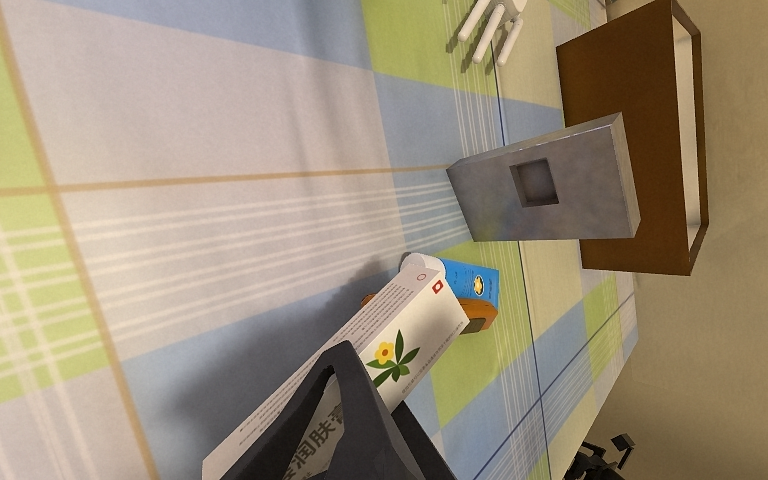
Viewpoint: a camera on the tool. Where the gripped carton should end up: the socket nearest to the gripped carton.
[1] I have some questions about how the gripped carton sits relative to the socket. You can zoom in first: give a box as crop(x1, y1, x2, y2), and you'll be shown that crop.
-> crop(170, 90, 560, 480)
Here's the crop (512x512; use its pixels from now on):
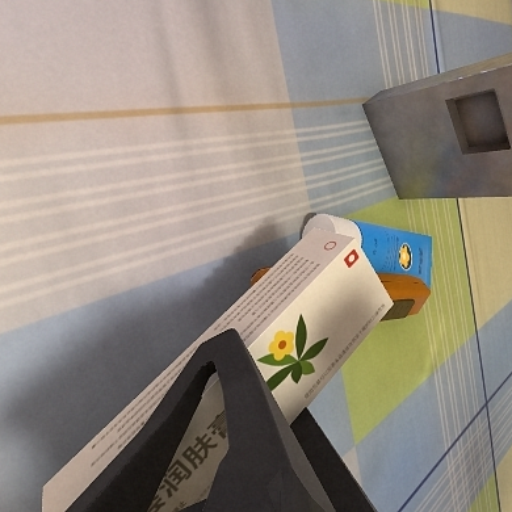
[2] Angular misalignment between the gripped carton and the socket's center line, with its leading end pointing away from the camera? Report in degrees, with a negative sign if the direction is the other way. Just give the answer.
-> -11.7
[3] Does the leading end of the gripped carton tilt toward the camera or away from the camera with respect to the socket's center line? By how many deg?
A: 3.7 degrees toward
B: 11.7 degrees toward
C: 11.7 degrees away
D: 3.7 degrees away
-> B
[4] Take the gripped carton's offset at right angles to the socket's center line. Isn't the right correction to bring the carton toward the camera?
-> Yes
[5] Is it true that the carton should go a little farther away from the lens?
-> No
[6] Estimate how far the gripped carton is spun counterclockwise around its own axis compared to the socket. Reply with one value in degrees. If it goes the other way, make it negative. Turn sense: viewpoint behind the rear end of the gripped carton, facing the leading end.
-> 0.1
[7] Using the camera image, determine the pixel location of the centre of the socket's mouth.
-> [477, 123]
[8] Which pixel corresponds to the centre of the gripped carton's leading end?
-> [352, 264]
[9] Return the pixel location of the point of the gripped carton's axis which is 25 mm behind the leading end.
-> [312, 307]
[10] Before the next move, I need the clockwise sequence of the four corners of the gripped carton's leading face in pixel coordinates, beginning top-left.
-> [313, 226], [355, 237], [394, 304], [350, 285]
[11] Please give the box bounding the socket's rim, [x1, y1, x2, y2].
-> [445, 88, 511, 154]
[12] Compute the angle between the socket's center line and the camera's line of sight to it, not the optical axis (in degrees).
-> 31.2
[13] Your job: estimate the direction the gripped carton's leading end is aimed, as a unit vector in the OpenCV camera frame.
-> [0.70, -0.61, 0.36]
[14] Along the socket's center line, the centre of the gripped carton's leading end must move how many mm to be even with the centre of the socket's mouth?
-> 126.8 mm
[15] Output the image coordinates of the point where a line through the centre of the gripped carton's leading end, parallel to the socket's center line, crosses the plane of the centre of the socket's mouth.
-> [471, 131]
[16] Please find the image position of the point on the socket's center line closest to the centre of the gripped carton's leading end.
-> [357, 257]
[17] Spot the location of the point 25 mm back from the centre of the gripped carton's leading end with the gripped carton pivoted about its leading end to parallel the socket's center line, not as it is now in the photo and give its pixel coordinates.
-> [316, 305]
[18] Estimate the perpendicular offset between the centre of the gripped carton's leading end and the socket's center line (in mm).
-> 5.9
